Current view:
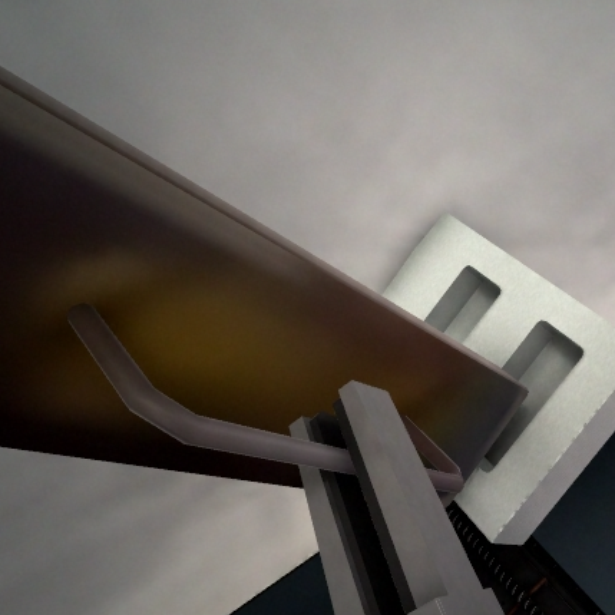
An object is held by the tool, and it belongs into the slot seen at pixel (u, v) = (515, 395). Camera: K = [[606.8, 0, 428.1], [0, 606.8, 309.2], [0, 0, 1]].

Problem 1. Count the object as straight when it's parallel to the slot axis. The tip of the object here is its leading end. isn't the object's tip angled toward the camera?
no
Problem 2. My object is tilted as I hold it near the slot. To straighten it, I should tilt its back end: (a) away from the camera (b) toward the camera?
a
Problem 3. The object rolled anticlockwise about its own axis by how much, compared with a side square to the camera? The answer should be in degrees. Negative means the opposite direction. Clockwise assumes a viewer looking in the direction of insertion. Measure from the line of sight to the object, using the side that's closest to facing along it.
-19
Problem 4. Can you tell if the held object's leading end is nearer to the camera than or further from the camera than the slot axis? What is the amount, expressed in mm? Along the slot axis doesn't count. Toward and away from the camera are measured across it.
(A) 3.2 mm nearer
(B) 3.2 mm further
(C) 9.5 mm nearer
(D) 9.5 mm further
D
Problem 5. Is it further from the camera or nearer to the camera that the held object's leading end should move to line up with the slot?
nearer
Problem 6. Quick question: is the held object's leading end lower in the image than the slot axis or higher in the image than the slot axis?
lower
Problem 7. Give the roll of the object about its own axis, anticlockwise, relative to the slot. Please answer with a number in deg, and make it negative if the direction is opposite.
3
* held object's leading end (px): x=472, y=436
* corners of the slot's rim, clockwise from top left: x=541, y=317, x=586, y=351, x=487, y=476, x=449, y=435
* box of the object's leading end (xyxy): [416, 365, 531, 509]
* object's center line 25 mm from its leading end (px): x=442, y=425
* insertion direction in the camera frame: [0.54, 0.33, 0.78]
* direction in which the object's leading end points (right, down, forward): [0.51, 0.33, 0.79]
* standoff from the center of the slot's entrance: 2.6 mm
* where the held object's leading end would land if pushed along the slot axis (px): x=475, y=437
